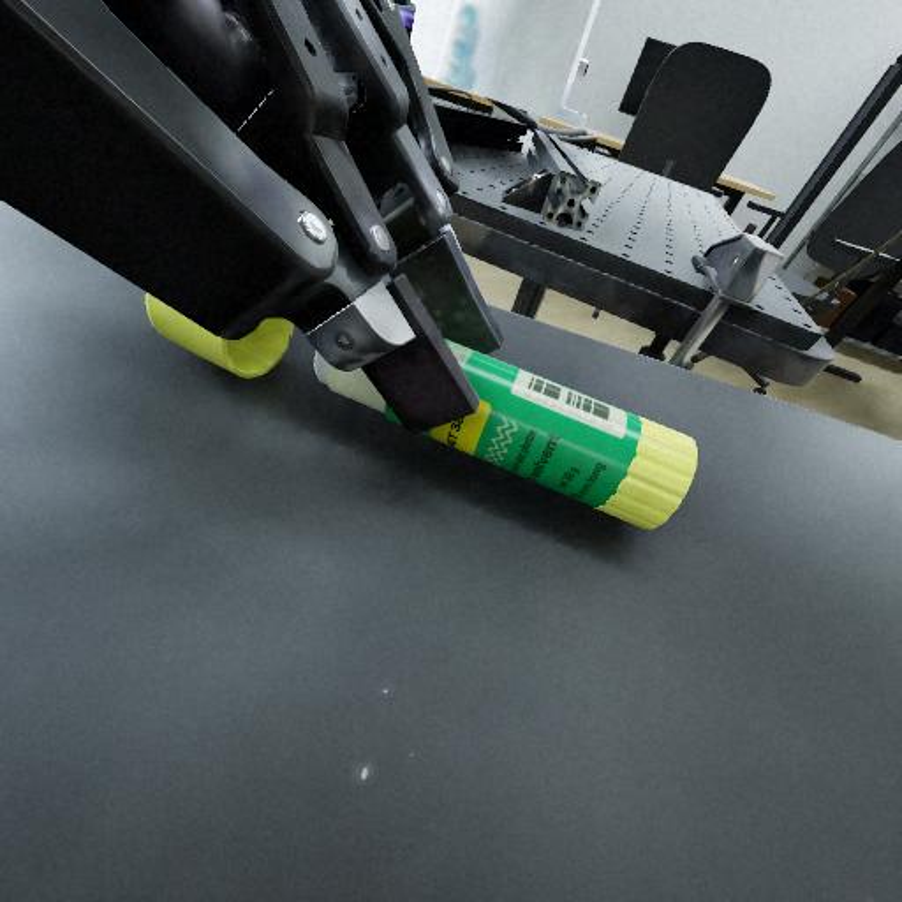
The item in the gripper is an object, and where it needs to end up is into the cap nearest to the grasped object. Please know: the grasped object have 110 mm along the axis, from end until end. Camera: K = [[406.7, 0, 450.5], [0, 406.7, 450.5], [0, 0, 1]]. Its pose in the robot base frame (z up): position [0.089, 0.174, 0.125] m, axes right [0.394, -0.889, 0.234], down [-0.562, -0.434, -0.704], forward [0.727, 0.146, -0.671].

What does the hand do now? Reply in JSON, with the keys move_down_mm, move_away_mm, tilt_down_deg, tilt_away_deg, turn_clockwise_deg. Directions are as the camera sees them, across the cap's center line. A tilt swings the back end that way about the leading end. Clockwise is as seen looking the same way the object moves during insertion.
{"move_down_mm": 6.5, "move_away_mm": -4.6, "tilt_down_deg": 3, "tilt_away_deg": -3, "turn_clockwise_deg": 0}
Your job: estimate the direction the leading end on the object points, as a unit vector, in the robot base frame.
[-0.08, 1.00, 0.01]
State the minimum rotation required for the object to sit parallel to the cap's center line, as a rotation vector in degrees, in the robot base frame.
[0, 0, -5]
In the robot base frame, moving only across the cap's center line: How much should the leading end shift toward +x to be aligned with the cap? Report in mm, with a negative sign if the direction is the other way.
-8
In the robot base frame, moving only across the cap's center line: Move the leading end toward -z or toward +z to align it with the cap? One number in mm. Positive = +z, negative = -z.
-2
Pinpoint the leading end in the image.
x=335, y=346
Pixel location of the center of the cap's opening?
x=262, y=333
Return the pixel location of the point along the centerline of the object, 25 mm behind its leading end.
x=406, y=375
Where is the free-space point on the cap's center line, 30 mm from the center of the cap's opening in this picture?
x=342, y=372
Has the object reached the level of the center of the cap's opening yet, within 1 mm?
no
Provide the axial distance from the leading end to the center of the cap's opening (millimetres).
22
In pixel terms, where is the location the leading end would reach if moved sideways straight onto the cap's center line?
x=320, y=362
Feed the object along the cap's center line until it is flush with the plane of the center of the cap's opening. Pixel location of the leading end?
x=278, y=319
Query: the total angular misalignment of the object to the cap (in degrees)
5
